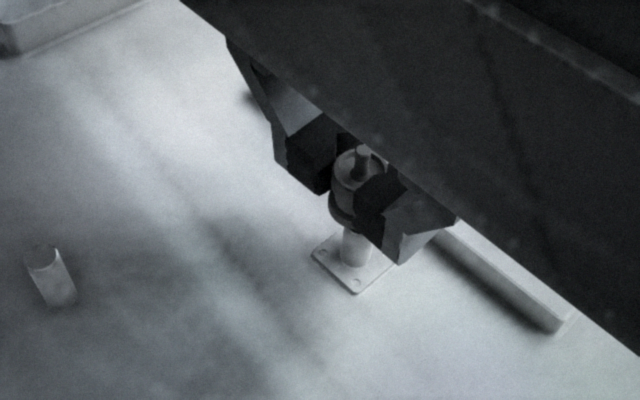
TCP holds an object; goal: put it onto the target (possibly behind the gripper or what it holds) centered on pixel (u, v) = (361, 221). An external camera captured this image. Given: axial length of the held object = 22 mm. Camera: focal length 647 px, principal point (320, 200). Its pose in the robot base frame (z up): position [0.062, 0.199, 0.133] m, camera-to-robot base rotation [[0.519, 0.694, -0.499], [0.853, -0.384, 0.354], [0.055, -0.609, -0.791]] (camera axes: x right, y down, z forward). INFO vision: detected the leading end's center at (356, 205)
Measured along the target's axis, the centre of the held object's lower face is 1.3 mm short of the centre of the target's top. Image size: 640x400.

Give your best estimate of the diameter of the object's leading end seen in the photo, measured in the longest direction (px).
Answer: 58 px

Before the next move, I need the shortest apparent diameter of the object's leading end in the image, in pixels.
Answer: 48 px

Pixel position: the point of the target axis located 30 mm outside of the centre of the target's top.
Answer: (376, 140)

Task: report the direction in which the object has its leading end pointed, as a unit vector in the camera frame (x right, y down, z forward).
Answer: [-0.02, 0.57, 0.82]

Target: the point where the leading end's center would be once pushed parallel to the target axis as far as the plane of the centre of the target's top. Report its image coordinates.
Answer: (356, 209)

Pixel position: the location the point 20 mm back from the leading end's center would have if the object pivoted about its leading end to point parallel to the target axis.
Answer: (365, 153)

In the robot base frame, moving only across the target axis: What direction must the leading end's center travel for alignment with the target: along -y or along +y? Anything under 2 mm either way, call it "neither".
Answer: neither

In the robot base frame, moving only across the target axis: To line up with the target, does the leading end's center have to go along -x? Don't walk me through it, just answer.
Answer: No

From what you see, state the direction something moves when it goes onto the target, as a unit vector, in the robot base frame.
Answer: [0.00, 0.00, -1.00]

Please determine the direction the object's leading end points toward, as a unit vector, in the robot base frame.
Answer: [-0.02, 0.06, -1.00]

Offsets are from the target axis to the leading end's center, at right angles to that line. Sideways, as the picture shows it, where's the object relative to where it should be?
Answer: Too far left

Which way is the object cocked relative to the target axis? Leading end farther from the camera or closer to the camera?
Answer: Farther

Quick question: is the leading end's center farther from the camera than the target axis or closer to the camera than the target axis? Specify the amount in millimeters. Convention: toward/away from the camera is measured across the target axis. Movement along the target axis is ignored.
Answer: Farther, 3.7 mm
